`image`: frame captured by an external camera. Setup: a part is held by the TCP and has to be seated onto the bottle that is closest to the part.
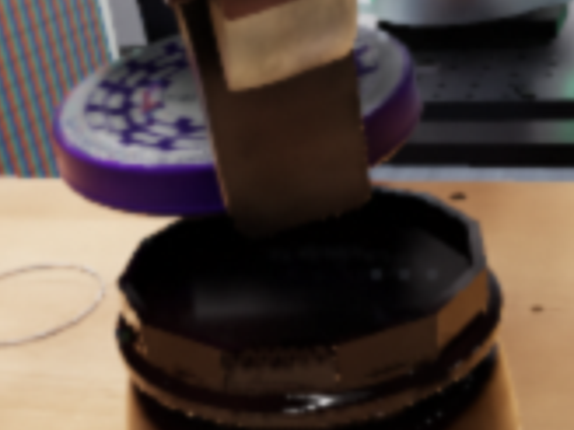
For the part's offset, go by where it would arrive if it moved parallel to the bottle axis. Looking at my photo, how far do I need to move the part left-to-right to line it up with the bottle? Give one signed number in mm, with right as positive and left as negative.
+7.9 mm
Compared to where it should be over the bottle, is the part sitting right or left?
left
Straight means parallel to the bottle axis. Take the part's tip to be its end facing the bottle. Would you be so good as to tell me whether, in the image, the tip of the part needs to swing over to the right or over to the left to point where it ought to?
It needs to swing 2° over to the left.
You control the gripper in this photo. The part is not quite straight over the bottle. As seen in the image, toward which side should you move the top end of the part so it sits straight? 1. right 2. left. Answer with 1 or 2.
1
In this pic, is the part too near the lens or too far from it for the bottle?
Too far
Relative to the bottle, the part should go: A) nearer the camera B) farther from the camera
A
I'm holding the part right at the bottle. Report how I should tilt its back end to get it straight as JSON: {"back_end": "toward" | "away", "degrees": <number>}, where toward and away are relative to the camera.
{"back_end": "away", "degrees": 6}
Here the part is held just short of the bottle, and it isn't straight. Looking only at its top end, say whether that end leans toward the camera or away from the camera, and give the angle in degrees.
Toward the camera, 6°
